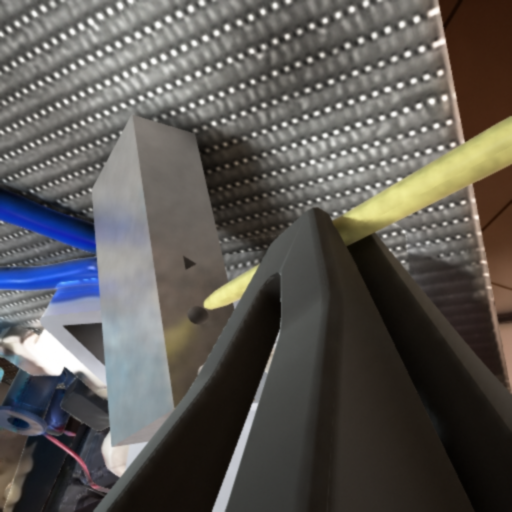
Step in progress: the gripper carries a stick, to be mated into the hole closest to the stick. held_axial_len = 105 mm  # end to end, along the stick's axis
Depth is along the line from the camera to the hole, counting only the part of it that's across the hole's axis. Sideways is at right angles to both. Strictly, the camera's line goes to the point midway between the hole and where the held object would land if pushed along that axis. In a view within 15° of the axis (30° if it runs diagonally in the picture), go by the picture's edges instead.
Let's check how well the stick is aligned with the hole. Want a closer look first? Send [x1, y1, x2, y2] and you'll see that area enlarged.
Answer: [170, 250, 270, 350]
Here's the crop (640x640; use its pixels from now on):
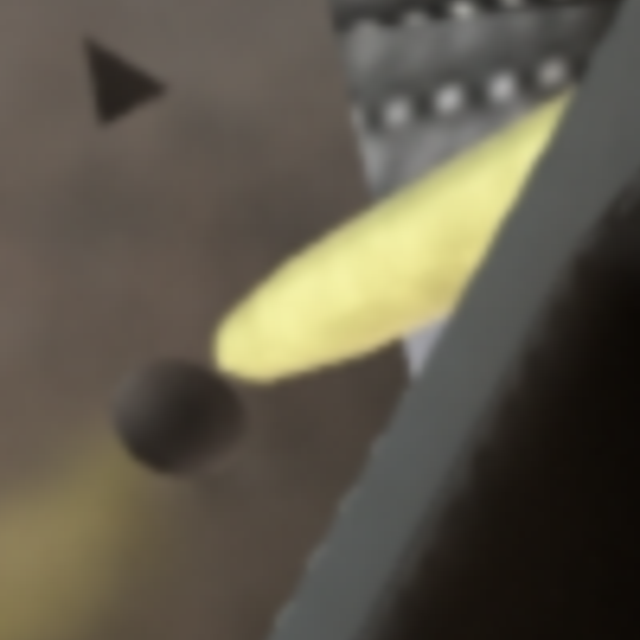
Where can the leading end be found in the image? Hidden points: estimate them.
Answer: (230, 358)
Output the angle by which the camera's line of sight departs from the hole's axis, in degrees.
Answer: 38
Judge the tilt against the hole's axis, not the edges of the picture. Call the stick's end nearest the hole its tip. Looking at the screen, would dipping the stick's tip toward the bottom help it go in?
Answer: Yes
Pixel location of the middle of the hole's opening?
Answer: (180, 417)
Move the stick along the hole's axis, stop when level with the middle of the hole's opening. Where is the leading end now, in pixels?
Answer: (179, 403)
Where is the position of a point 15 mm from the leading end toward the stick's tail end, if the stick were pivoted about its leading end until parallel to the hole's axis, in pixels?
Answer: (409, 203)
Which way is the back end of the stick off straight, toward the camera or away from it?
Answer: Toward the camera, by 12°.
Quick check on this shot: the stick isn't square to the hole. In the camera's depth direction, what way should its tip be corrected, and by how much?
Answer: Toward the camera, 12°
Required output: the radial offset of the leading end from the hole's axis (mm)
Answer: 0.7
